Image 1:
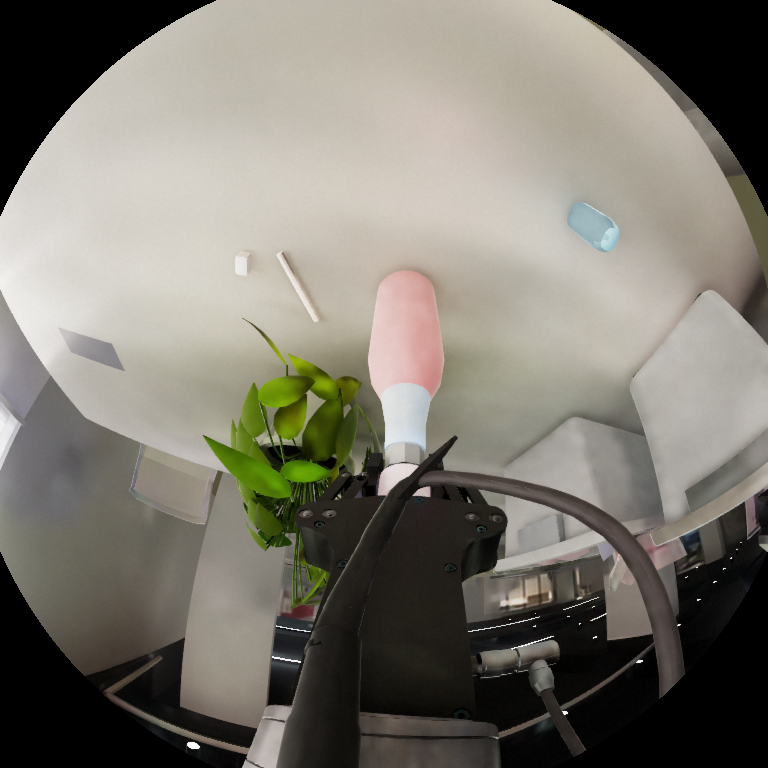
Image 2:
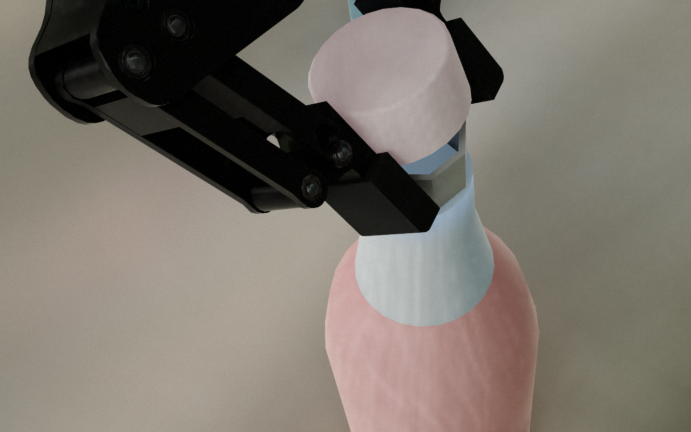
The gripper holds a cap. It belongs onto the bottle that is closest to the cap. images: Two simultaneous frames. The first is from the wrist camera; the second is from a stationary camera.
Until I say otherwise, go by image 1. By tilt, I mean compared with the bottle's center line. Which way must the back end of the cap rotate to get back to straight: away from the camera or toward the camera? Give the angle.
Away from the camera, 15°

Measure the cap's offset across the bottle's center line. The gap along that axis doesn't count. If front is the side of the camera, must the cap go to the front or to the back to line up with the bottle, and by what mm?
To the back, 2.0 mm.
